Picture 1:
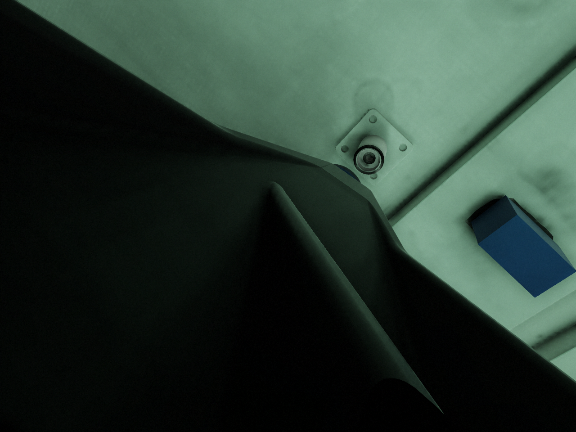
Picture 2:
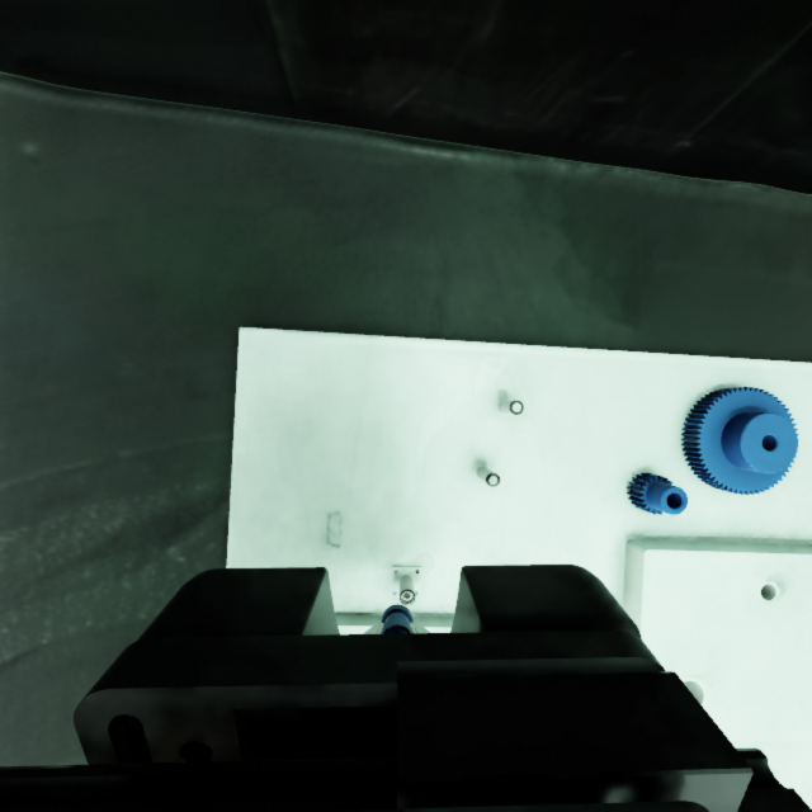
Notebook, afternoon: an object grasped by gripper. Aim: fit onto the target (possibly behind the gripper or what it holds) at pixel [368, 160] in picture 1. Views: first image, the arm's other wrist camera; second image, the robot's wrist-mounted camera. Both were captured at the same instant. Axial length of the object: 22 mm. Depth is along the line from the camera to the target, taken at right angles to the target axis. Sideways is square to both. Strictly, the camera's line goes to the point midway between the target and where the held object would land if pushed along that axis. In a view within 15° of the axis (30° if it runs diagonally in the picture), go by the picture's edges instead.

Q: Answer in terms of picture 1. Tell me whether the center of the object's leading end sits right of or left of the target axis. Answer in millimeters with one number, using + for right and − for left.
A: -4.5
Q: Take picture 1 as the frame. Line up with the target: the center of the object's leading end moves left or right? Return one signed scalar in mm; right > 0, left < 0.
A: 4.5
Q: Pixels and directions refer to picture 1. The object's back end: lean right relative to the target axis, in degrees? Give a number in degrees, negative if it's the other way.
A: -5
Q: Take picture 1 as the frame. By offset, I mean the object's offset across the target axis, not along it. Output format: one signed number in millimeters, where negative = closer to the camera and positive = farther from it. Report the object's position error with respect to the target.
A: 4.8
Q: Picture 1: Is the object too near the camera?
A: No
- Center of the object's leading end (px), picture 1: (333, 192)
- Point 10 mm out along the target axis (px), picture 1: (364, 170)
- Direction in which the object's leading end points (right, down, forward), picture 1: [0.34, -0.33, 0.88]
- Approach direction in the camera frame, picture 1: [0.27, -0.37, 0.89]
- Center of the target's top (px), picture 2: (407, 597)
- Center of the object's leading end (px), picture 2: (397, 620)
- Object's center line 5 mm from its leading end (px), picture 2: (397, 627)
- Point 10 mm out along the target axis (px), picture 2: (408, 610)
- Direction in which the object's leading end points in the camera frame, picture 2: [-0.02, 0.08, 1.00]
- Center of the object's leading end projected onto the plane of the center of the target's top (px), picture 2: (396, 592)
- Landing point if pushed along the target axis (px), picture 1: (346, 168)
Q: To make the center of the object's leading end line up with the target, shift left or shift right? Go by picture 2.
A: Right
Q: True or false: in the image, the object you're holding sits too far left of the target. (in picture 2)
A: True
